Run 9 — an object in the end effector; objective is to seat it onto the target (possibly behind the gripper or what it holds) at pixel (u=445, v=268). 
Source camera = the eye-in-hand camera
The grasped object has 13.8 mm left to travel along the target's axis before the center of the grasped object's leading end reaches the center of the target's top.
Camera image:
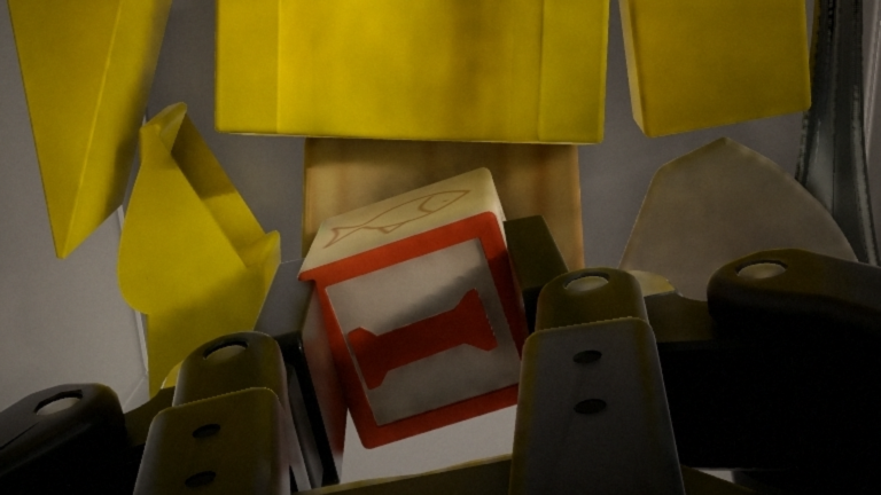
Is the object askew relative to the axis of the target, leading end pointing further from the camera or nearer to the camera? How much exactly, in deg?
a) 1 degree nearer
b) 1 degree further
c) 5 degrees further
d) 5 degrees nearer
c
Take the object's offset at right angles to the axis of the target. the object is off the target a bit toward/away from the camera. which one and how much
toward, 4.5 mm
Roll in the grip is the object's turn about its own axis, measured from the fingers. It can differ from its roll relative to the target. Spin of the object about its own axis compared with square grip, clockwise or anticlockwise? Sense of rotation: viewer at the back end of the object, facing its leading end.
anticlockwise
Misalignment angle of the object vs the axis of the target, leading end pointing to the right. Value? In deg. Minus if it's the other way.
0
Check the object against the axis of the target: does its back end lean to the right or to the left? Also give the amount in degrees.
0 degrees
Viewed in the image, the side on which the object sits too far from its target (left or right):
Left
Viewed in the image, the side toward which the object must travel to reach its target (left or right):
Right
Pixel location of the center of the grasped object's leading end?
[431, 271]
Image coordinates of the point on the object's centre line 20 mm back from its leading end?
[427, 310]
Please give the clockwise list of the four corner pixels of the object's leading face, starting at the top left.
[318, 220], [487, 164], [541, 322], [378, 373]
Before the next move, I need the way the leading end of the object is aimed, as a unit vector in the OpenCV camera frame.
[0.02, -0.27, 0.96]
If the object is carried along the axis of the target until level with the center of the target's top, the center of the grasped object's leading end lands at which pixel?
[433, 244]
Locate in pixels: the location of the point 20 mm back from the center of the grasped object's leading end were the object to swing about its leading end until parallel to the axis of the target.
[427, 319]
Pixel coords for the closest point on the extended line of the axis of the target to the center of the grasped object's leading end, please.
[443, 296]
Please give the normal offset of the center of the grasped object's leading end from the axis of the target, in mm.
5.2
